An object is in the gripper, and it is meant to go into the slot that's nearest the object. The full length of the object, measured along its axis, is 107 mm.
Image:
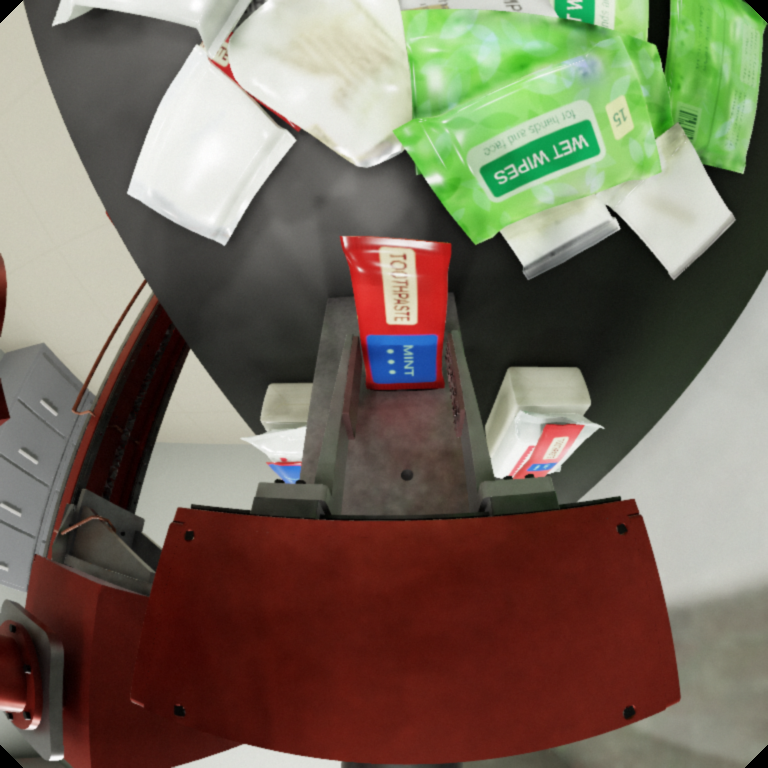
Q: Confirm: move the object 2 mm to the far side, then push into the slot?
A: Yes. It's already straight, so go ahead.
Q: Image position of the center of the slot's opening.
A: x=405, y=386
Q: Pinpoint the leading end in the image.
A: x=405, y=388
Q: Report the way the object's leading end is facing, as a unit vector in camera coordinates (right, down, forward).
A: [0.09, 0.59, 0.80]
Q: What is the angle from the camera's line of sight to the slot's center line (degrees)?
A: 36°
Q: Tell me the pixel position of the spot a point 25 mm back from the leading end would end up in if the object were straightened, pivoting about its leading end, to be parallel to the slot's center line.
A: x=404, y=362
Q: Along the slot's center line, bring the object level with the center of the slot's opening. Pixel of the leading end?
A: x=405, y=390
